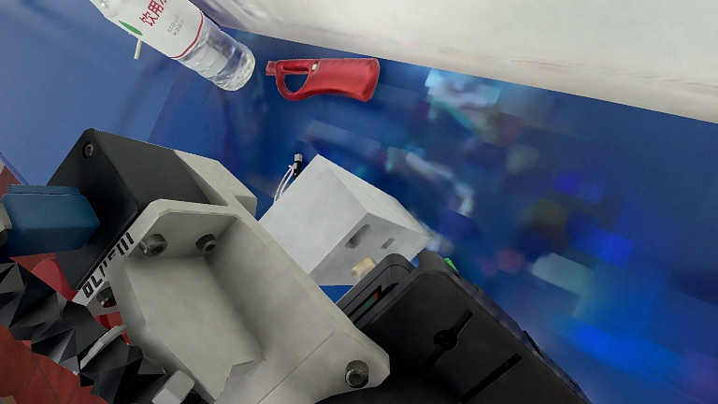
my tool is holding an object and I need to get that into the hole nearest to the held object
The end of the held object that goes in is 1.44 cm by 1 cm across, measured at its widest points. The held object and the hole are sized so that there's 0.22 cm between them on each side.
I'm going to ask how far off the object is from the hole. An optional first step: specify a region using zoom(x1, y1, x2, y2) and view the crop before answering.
zoom(300, 180, 400, 280)
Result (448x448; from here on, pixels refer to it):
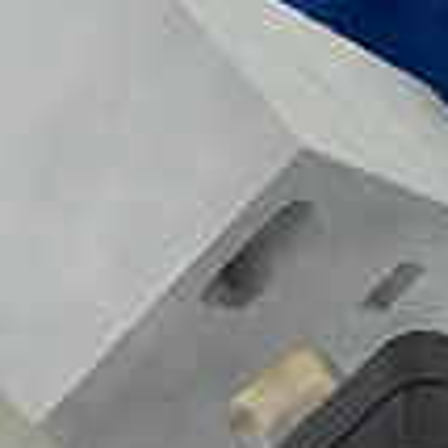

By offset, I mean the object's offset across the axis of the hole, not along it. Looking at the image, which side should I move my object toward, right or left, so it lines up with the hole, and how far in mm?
Right, 9.2 mm

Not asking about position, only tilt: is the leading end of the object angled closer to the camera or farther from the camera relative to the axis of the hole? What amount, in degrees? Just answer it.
0.7° closer

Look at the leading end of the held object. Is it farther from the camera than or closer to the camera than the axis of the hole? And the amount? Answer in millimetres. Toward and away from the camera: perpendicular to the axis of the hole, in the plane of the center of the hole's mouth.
4.3 mm farther

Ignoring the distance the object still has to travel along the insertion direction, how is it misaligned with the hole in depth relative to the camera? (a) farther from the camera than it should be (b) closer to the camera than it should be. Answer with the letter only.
a
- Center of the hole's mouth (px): (267, 255)
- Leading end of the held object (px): (270, 376)
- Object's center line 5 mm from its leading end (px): (293, 406)
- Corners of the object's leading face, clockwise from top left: (215, 406), (301, 333), (322, 347), (240, 417)
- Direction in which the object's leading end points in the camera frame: [-0.57, -0.69, 0.45]
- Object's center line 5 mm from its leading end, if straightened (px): (293, 406)
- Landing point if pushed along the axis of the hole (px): (219, 310)
